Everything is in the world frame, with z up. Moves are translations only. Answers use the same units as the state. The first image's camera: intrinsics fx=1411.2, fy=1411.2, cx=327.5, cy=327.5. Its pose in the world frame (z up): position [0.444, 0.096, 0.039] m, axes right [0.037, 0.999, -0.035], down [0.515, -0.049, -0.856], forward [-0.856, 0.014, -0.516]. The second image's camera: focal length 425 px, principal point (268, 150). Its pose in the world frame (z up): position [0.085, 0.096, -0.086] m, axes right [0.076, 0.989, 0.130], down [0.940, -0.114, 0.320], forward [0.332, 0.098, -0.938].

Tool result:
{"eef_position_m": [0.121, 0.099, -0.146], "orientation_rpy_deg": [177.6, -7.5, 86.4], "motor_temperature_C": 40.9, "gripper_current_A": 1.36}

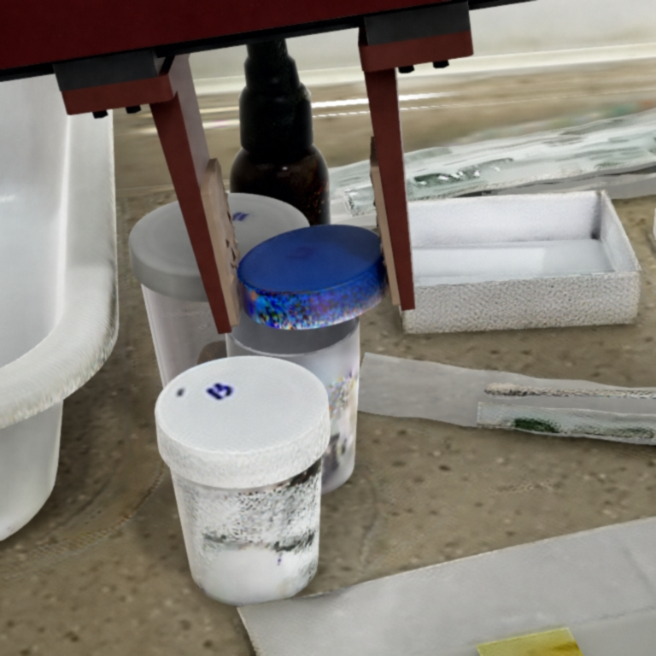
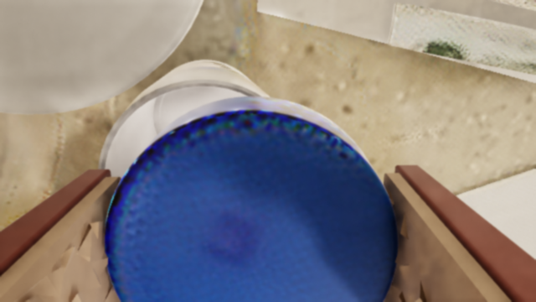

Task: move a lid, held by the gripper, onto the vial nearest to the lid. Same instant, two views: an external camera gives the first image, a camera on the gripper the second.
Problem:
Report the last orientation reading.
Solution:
[177.6, -7.5, 86.4]
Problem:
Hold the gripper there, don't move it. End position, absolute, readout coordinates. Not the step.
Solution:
[0.121, 0.099, -0.146]
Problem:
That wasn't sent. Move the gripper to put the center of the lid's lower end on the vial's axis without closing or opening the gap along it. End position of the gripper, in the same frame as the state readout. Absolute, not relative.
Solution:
[0.118, 0.092, -0.146]
